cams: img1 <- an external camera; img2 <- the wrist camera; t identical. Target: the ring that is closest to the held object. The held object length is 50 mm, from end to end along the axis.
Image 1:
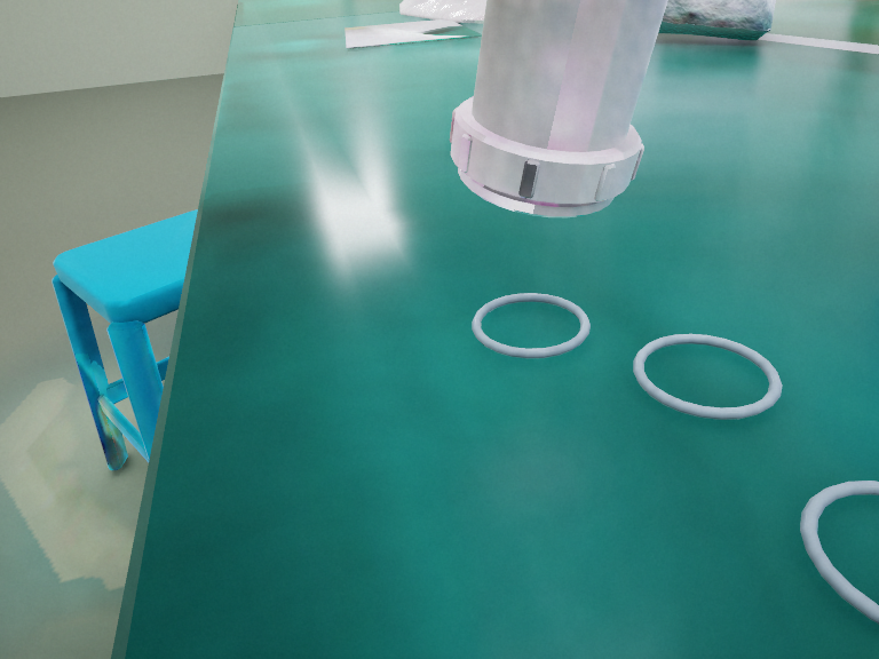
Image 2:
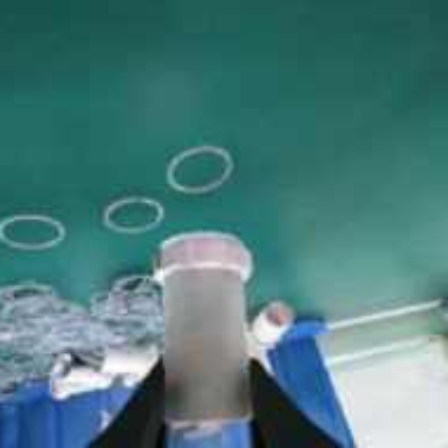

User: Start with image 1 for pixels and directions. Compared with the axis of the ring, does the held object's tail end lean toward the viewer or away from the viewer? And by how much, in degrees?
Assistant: Toward, 6°
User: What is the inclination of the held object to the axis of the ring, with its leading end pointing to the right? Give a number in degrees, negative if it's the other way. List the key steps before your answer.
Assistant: Leading end at [535, 181]
20 mm back along its center line: [562, 57]
If it were straight, that would be at [537, 53]
The difference has a component of 24.9 px to the right
At about 6.76 px/mm, that's 24.9 / 6.76 = 3.7 mm
Its tail end leans asin(3.7 / 20) = 11° that way, so its leading end points to the left
Final answer: -11
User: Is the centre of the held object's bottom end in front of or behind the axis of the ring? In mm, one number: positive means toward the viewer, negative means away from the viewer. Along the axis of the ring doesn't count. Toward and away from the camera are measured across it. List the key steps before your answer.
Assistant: Image 1: leading end at [535, 181], ring at [530, 320]
Image 2: leading end at [201, 247], ring at [199, 172]
Let g be the gap along the axis, d the offset away from image 1's camera, and s the offset to the right in image 1
s ≈ 0.5 mm
In image 1 it looks 23.5 mm out along the axis: 0.86 g + 0.51 d = 23.5
In image 2 it looks -5.7 mm across the axis (right is positive): 0.83 d - 0.56 s = -5.7
Solving: g = 31.2 mm, d = -6.5 mm
Final answer: 6.5
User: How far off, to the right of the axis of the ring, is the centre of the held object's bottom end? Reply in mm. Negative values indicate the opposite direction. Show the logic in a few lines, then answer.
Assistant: Leading end at [535, 181], ring at [530, 320]
Gap along the axis ≈ 31.3 mm
Pushed straight on, it lands at [532, 337]
Its miss has a component of 2.4 px to the right
Scale that way ≈ 5.01 px/mm
Offset = 2.4 / 5.01 = 0.5 mm
Final answer: 0.5
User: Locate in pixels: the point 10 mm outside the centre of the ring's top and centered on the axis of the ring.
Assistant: [531, 276]
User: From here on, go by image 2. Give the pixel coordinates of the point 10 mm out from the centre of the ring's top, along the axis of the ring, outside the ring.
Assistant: [205, 194]
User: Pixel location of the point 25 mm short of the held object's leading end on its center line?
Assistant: [204, 326]
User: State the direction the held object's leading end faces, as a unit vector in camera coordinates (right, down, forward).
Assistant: [-0.04, -0.95, 0.32]
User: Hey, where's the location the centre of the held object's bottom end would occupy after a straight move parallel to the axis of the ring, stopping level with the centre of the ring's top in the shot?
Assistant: [182, 170]
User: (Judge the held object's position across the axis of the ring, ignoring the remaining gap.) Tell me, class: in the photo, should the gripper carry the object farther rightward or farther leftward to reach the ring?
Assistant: It should carry it farther rightward.
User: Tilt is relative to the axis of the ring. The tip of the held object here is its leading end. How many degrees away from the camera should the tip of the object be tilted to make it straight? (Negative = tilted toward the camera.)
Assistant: 6°
